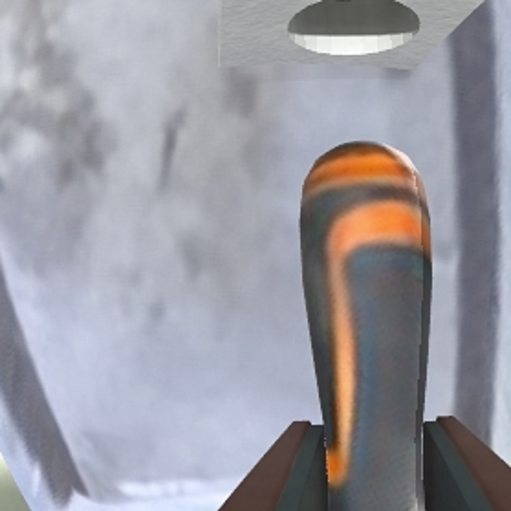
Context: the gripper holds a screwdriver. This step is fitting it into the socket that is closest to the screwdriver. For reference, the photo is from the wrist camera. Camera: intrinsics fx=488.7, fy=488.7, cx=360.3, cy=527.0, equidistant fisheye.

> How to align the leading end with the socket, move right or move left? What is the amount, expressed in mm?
right, 0.3 mm
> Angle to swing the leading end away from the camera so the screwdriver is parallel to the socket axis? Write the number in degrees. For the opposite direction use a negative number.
-7.9
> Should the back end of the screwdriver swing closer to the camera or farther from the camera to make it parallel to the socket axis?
farther
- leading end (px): [361, 149]
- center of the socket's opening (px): [353, 27]
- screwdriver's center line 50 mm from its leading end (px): [371, 362]
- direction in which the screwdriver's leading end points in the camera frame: [-0.04, -0.95, -0.32]
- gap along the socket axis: 34.1 mm
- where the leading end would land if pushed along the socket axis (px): [352, 29]
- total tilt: 7.9°
